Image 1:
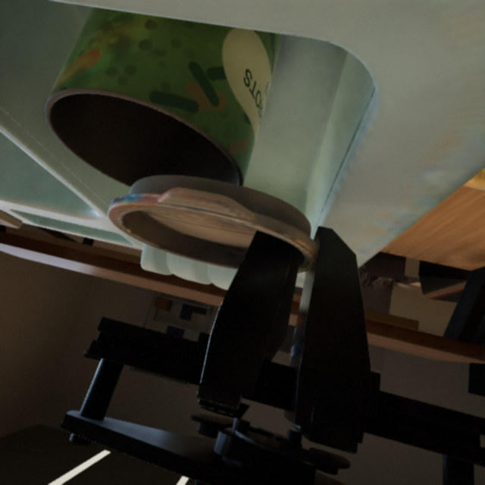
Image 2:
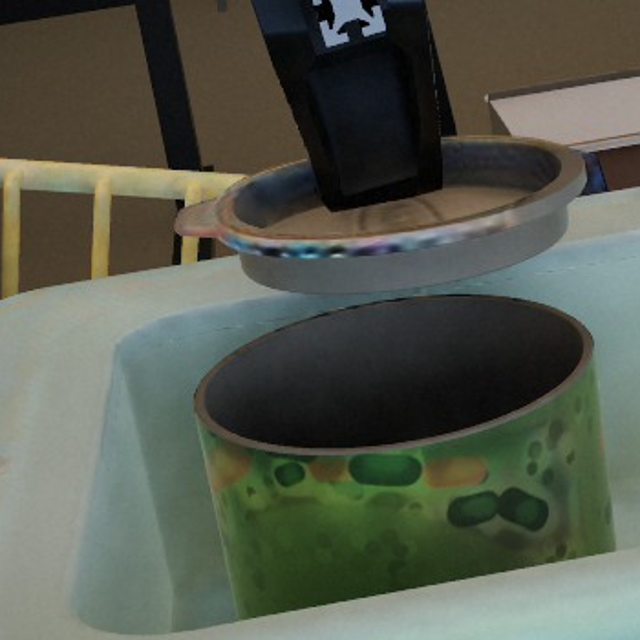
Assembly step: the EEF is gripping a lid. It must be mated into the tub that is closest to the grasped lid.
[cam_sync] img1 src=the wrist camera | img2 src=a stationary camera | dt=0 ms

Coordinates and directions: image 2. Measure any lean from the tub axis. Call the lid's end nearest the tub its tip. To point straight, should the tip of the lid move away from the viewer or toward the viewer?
away
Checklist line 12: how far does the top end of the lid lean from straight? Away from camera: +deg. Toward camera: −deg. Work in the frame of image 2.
2°
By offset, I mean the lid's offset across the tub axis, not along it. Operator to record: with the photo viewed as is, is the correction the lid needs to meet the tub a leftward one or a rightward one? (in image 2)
Leftward
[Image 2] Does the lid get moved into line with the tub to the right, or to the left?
left
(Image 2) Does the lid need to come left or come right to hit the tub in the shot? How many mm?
Left, 4.4 mm
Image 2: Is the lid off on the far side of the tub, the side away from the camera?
Yes
